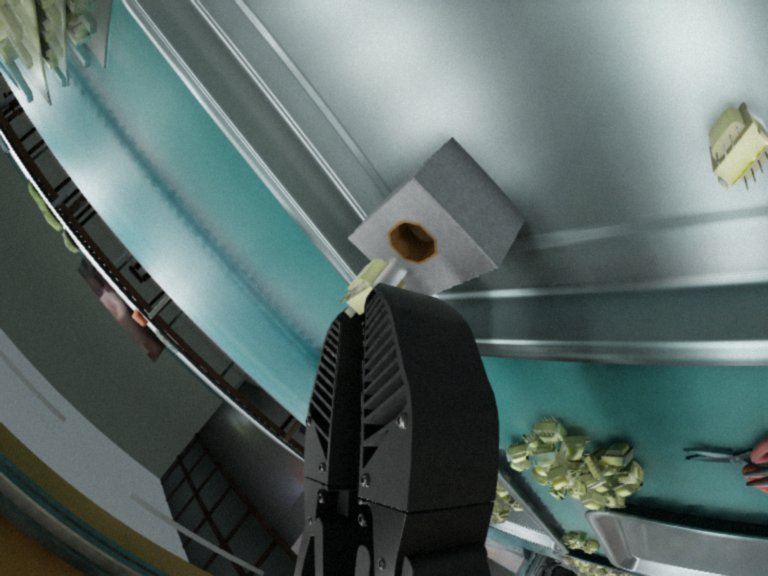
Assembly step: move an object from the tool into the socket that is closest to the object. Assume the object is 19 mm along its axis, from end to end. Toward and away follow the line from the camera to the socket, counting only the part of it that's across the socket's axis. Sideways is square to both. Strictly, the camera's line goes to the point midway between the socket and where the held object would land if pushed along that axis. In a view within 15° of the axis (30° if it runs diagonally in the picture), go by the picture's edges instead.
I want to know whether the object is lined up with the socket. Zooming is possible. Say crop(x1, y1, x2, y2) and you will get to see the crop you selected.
crop(290, 180, 450, 340)
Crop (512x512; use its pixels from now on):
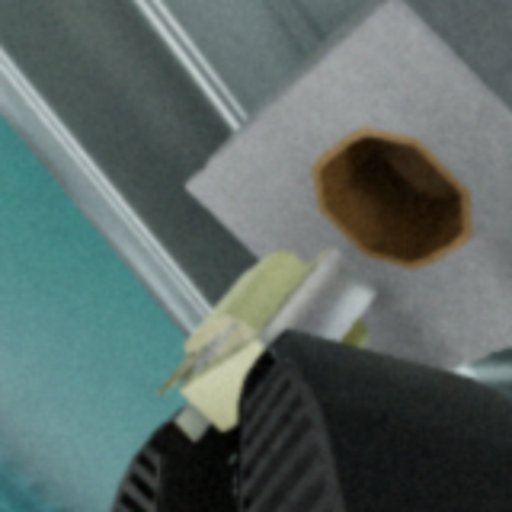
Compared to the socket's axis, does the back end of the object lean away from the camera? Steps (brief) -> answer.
If it were straight, the object would be seen about 59° from end-on
It's seen about 54° from end-on
Its back end leans 59 - 54 = 5° toward the camera, so its leading end points away from the camera
Final answer: no
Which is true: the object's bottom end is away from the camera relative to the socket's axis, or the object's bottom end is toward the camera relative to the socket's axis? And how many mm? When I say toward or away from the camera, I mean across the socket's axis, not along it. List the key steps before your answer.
Leading end at (313, 296), socket at (389, 201)
Gap along the axis ≈ 14.6 mm
Pushed straight in, it lands at (384, 207)
Its miss has a component of 8.3 px away from the camera
Scale that way ≈ 5.31 px/mm
Offset = 8.3 / 5.31 = 1.6 mm
Final answer: away, 1.6 mm
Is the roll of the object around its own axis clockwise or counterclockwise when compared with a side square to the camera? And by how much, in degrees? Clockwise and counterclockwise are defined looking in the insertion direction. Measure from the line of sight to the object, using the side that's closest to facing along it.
clockwise, 11°
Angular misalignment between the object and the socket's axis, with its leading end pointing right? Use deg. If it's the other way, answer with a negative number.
0
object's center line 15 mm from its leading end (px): (235, 393)
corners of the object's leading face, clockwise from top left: (251, 301), (334, 242), (381, 290), (294, 343)
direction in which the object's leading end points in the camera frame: [0.51, -0.66, 0.55]
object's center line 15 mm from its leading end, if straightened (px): (230, 398)
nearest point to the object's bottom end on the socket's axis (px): (318, 290)
